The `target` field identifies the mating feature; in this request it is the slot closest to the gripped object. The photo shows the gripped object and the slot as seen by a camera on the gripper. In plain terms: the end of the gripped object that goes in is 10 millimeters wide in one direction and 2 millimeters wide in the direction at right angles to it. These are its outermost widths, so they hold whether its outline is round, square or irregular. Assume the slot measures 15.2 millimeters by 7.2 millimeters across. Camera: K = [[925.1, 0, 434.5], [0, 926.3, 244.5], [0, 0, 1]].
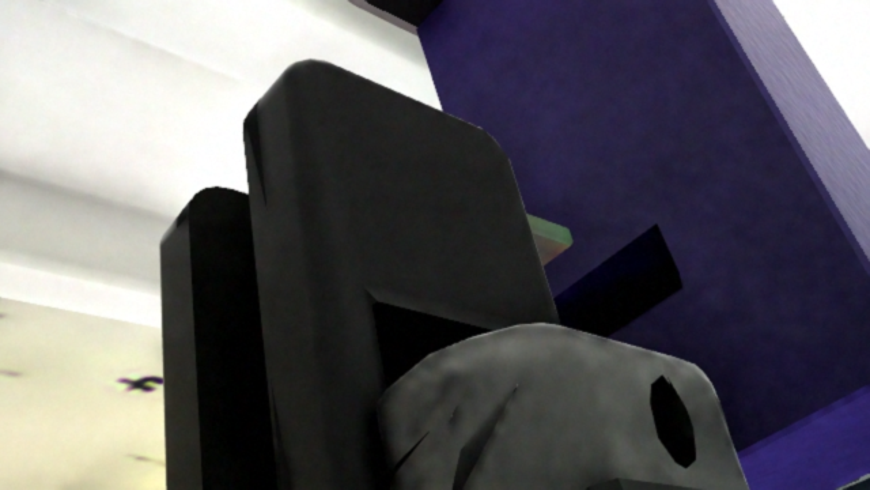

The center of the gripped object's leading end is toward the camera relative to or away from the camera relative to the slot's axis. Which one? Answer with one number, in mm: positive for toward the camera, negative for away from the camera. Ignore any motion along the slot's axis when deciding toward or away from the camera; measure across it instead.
-6.1
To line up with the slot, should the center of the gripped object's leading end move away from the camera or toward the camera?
toward
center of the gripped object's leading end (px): [535, 263]
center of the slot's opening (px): [610, 295]
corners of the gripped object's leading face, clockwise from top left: [499, 281], [568, 228], [574, 245], [504, 297]
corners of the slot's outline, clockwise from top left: [545, 304], [656, 223], [685, 285], [566, 364]
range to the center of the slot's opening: 9.3 cm
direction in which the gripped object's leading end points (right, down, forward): [0.74, 0.22, 0.63]
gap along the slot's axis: 5.0 mm
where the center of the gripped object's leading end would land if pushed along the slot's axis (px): [567, 274]
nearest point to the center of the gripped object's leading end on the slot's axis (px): [578, 285]
